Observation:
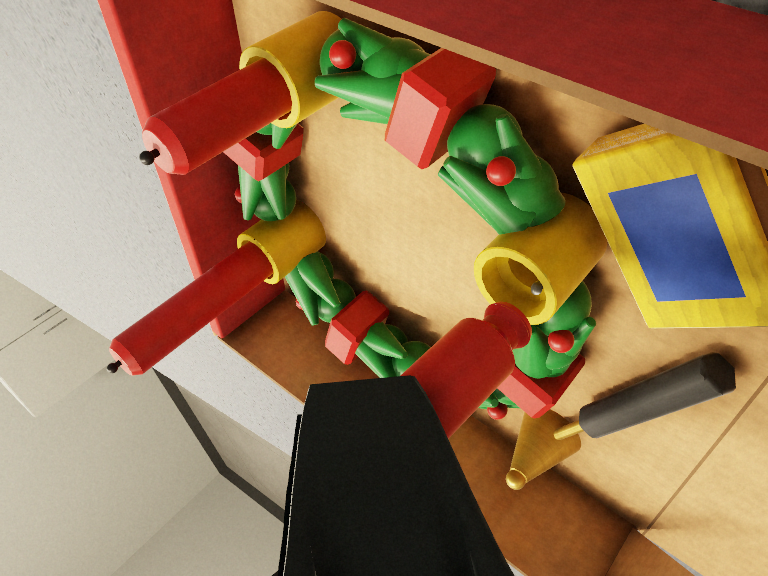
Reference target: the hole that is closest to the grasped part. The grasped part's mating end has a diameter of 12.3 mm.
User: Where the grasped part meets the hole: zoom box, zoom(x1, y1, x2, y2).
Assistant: zoom(380, 200, 670, 490)
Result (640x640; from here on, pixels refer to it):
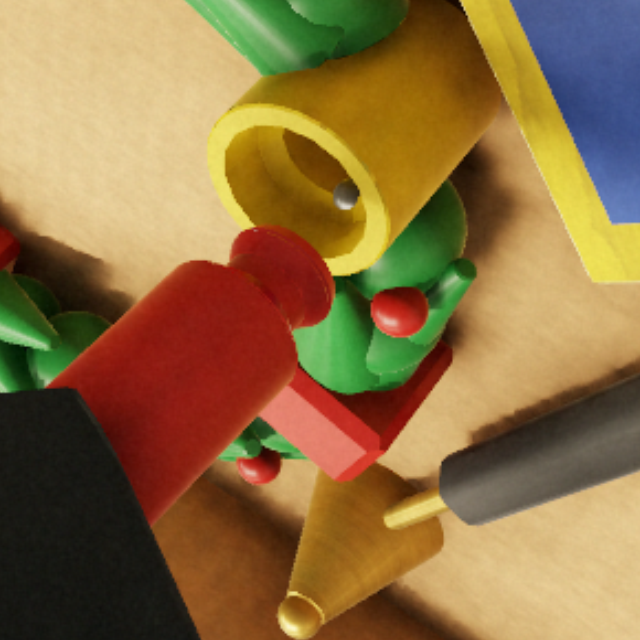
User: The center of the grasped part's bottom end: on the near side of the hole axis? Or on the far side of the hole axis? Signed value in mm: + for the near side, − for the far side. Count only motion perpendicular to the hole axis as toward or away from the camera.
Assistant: 7
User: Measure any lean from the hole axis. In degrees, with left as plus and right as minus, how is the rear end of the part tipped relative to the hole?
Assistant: +3°
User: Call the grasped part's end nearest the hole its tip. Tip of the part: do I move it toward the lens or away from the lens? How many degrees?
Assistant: Away from the lens, 2°
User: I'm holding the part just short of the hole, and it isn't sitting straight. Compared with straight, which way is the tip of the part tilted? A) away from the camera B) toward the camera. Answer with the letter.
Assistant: B
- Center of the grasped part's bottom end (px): (290, 267)
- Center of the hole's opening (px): (293, 193)
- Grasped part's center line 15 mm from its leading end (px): (201, 354)
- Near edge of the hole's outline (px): (328, 152)
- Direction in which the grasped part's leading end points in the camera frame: [0.69, -0.55, 0.47]
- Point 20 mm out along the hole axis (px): (193, 301)
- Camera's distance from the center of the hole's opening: 16.0 cm
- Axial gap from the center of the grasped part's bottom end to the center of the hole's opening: 14 mm
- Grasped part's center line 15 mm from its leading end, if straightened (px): (209, 358)
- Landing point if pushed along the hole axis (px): (357, 191)
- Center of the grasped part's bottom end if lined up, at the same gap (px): (226, 265)
